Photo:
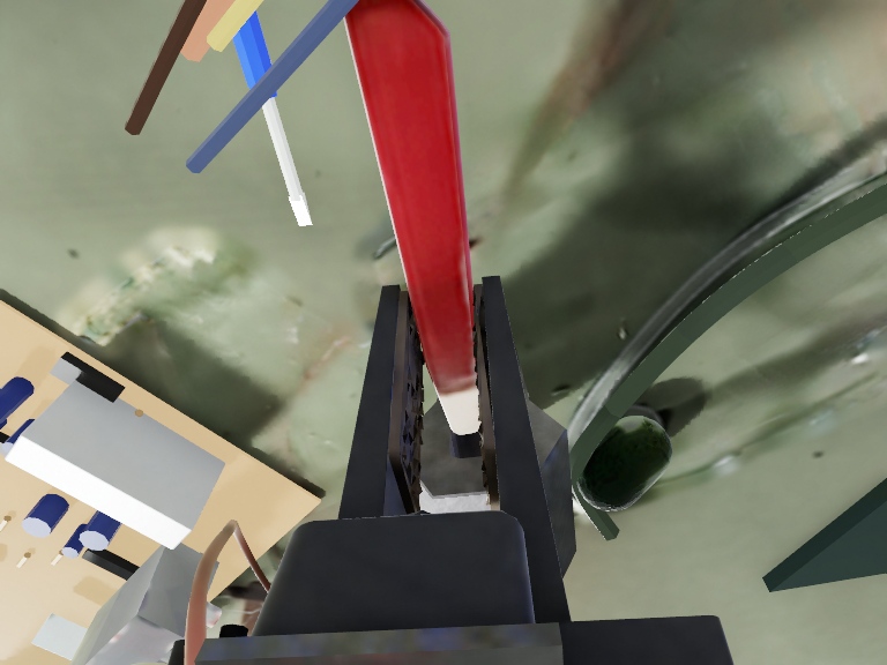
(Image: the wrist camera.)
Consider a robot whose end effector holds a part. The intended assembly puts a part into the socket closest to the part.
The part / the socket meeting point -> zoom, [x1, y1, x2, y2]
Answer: [310, 200, 590, 480]
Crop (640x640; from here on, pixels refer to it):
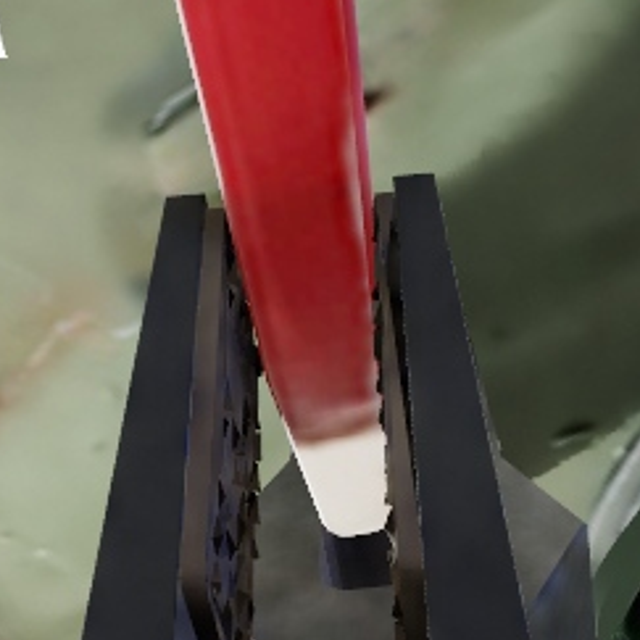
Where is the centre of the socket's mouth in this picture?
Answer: [386, 542]
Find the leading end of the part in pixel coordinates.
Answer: [360, 507]
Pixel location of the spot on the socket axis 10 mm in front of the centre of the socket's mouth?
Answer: [374, 475]
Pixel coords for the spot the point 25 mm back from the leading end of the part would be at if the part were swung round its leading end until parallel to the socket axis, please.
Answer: [327, 324]
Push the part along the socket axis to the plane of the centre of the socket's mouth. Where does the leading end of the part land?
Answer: [367, 547]
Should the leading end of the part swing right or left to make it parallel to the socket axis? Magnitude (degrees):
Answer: 0°
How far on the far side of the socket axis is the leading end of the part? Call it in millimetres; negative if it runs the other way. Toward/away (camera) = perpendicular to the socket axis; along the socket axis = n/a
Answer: -0.3
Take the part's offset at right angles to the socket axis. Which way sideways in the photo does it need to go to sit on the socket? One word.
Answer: right
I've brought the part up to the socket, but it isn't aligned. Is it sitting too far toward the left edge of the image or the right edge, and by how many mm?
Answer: The left edge, 2.3 mm
